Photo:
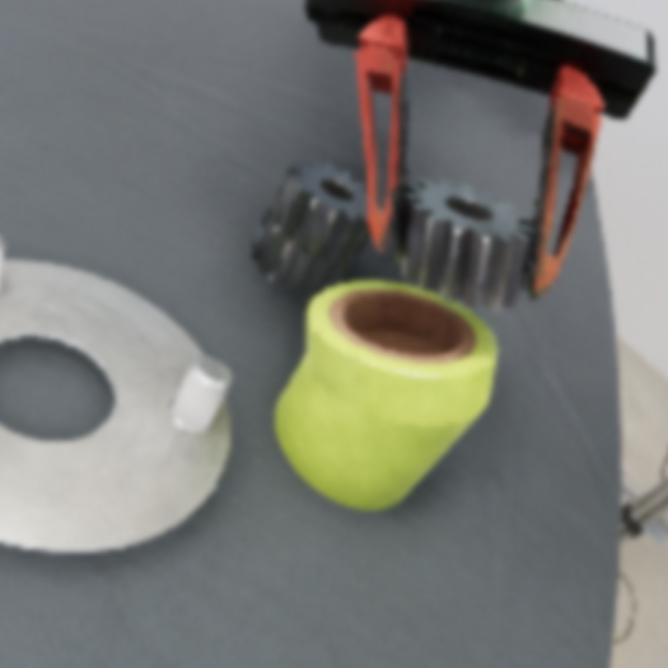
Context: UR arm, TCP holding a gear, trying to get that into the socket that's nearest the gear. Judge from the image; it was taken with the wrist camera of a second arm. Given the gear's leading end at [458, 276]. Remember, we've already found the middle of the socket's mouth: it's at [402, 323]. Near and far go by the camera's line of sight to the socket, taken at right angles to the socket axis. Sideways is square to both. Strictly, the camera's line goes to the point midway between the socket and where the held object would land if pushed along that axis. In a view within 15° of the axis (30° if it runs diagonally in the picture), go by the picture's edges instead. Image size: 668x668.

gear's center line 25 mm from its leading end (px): [469, 209]
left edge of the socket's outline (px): [341, 311]
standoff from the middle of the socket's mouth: 23.9 mm
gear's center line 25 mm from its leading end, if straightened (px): [463, 206]
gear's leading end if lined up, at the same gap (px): [406, 261]
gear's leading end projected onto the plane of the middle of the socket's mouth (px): [452, 339]
